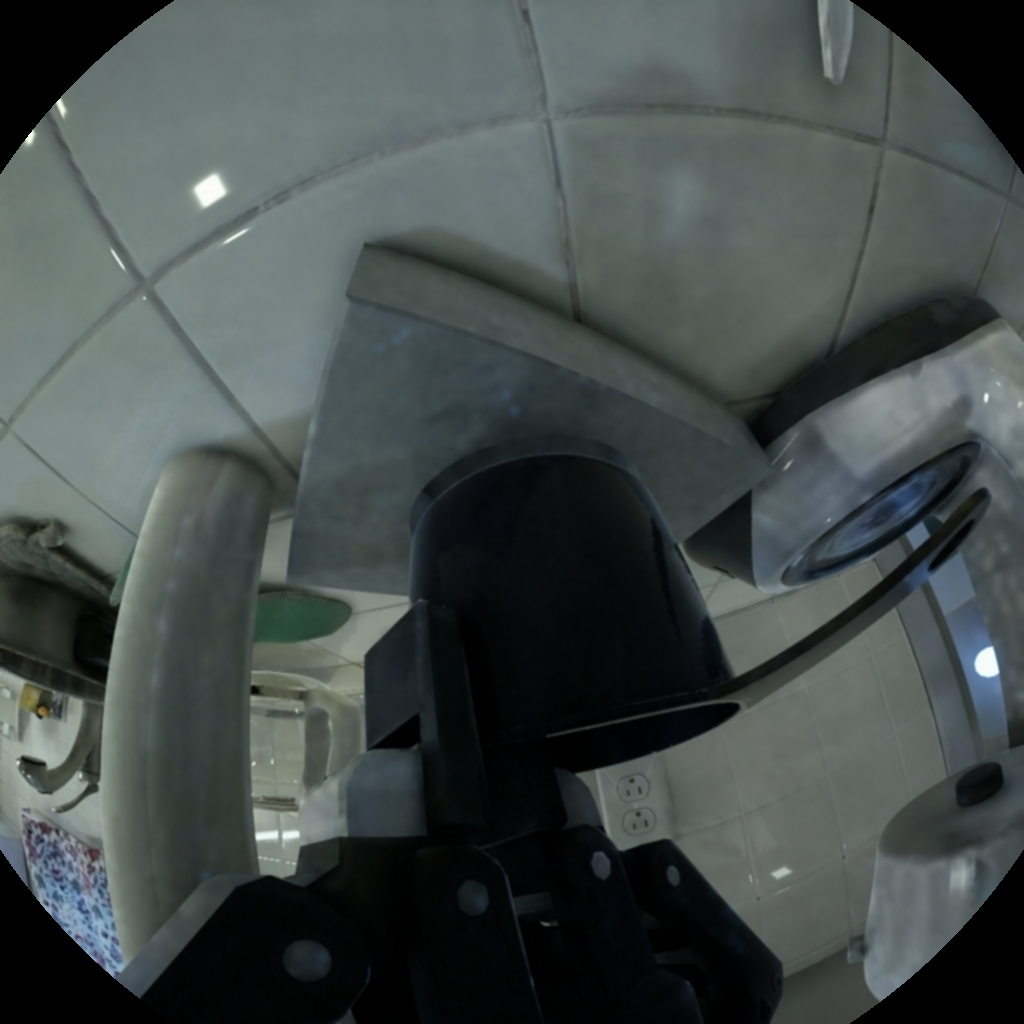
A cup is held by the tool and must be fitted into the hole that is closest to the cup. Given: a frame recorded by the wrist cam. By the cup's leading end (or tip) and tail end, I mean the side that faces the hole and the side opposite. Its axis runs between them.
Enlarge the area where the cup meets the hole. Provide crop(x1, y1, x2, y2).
crop(280, 220, 860, 800)
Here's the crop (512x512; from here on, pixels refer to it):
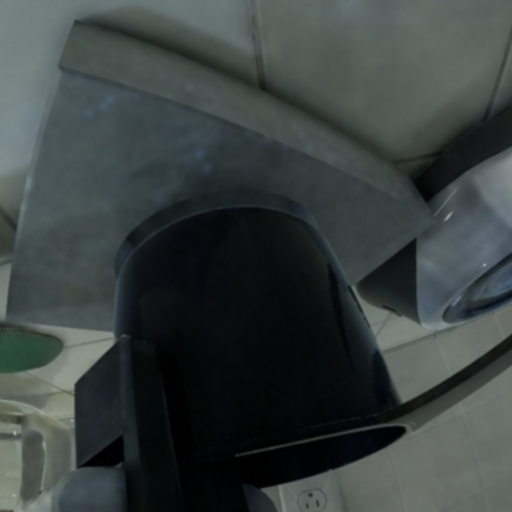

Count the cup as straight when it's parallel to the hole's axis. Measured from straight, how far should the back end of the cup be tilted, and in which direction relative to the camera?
8°, away from the camera

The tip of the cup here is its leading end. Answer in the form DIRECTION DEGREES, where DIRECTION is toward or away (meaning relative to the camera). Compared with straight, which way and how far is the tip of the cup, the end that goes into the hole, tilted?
away 8

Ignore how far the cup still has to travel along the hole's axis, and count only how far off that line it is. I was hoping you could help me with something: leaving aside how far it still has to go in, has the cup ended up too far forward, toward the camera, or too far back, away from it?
forward

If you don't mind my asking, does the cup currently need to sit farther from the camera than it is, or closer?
farther
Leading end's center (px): (226, 283)
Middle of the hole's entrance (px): (219, 264)
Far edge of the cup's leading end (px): (236, 333)
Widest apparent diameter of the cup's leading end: 210 px
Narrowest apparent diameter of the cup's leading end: 130 px
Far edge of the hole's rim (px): (229, 307)
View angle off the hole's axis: 58°
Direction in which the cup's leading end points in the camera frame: [-0.13, -0.74, 0.66]

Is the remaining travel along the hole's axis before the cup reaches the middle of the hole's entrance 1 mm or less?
No
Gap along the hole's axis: 15.8 mm
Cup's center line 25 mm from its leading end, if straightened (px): (242, 356)
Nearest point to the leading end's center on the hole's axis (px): (227, 301)
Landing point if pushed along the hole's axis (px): (217, 244)
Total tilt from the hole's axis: 8°
